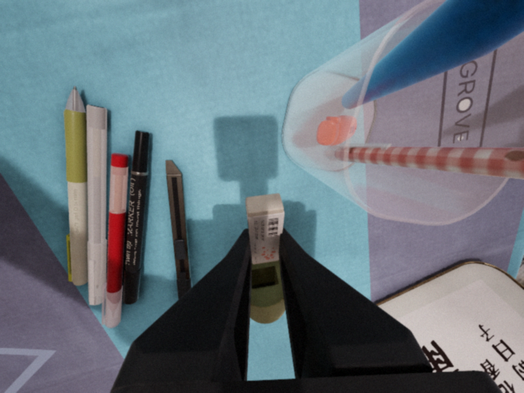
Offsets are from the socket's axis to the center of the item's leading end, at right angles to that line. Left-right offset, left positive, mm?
-1.8 mm
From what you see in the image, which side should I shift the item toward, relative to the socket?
The left
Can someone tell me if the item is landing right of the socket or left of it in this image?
It's landing right of it.
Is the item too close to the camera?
No.
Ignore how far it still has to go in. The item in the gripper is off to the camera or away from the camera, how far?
Away from the camera, 2.6 mm.
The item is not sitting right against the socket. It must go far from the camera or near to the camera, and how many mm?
Near to the camera, by 2.6 mm.
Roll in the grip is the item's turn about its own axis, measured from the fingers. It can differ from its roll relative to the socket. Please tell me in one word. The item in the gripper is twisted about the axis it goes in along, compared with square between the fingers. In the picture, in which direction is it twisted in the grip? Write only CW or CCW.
CCW
